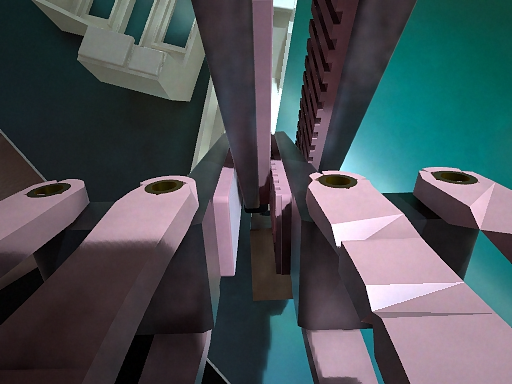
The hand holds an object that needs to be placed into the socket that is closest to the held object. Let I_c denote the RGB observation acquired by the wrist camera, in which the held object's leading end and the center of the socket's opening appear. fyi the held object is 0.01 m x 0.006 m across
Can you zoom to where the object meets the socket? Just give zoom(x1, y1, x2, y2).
zoom(180, 160, 310, 290)
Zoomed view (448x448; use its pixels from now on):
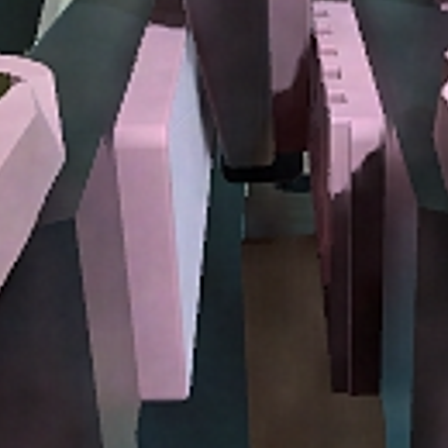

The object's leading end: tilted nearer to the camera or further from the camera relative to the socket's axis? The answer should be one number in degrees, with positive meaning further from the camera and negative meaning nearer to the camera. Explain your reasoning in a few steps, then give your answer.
If it were straight, the object would be seen about 79° from end-on
It's seen about 71° from end-on
Its tail end leans 79 - 71 = 8° nearer to the camera, so its leading end points further from the camera
So: 8

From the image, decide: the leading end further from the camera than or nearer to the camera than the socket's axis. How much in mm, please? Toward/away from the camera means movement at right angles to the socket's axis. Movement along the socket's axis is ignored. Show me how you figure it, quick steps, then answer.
Leading end at (262, 179), socket at (340, 181)
Gap along the axis ≈ 0.6 mm
Pushed straight in, it lands at (262, 184)
Its miss has a component of 0.9 px nearer to the camera
Scale that way ≈ 1.71 px/mm
Offset = 0.9 / 1.71 = 0.5 mm
So: 0.5 mm nearer

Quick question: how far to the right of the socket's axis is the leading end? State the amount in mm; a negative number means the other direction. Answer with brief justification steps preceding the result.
Leading end at (262, 179), socket at (340, 181)
Gap along the axis ≈ 0.6 mm
Pushed straight in, it lands at (262, 184)
Its miss has a component of 78.0 px to the left
Scale that way ≈ 8.47 px/mm
Offset = 78.0 / 8.47 = 9.2 mm
So: -9.2

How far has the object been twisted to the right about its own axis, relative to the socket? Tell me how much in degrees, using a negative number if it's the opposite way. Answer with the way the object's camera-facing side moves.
7
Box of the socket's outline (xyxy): [280, 171, 401, 191]
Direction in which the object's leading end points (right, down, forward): [0.03, 0.97, 0.25]
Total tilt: 7 deg
